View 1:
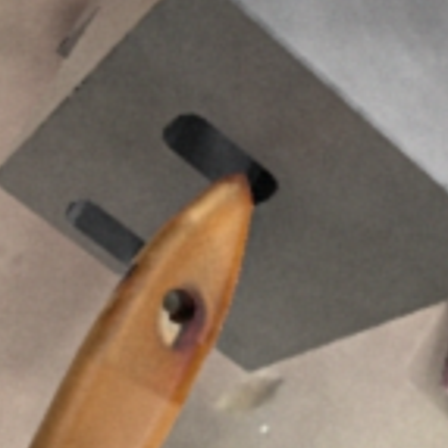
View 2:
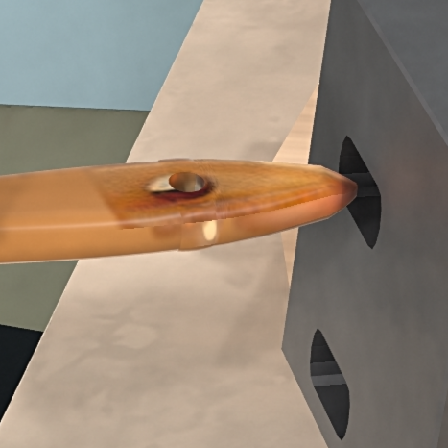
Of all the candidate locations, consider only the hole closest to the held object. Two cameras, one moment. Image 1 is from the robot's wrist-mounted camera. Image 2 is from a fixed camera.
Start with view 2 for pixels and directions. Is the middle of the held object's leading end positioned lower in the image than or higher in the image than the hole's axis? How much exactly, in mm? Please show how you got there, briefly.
Leading end at (355, 189), hole at (359, 191)
Gap along the axis ≈ 2.4 mm
Pushed straight in, it lands at (368, 188)
Its miss has a component of 2.6 px toward the top of the picture
Scale that way ≈ 5.51 px/mm
Offset = 2.6 / 5.51 = 0.5 mm
Answer: 0.5 mm higher
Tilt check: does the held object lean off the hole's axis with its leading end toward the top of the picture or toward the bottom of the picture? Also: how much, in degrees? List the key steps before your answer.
Leading end at (355, 189)
50 mm back along its center line: (86, 212)
If it were straight, that would be at (87, 206)
The difference has a component of 5.8 px toward the bottom of the picture
At about 5.67 px/mm, that's 5.8 / 5.67 = 1.0 mm
Its back end leans asin(1.0 / 50) = 1° that way, so its leading end points toward the top of the picture
Answer: 1 degree up
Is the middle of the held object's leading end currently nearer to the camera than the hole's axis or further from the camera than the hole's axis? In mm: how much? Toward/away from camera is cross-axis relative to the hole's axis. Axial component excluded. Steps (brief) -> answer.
View 2: leading end at (355, 189), hole at (359, 191)
View 1: leading end at (240, 176), hole at (219, 161)
Let g be the gap along the axis, d the offset away from view 2's camera, and s the offset downward in view 2
s ≈ -0.5 mm
In view 2 it looks 0.6 mm out along the axis: 0.95 g + 0.32 d = 0.6
In view 1 it looks 4.7 mm across the axis (right is positive): -0.96 d + 0.3 s = 4.7
Solving: g = 2.3 mm, d = -5.1 mm
Answer: 5.1 mm nearer
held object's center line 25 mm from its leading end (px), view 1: (183, 281)
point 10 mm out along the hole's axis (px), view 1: (198, 200)
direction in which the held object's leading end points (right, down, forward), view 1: [0.45, -0.83, 0.35]
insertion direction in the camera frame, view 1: [0.43, -0.82, 0.37]
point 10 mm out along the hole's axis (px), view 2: (307, 195)
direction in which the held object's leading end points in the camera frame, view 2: [0.97, -0.08, 0.21]
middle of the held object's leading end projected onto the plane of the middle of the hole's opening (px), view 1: (245, 167)
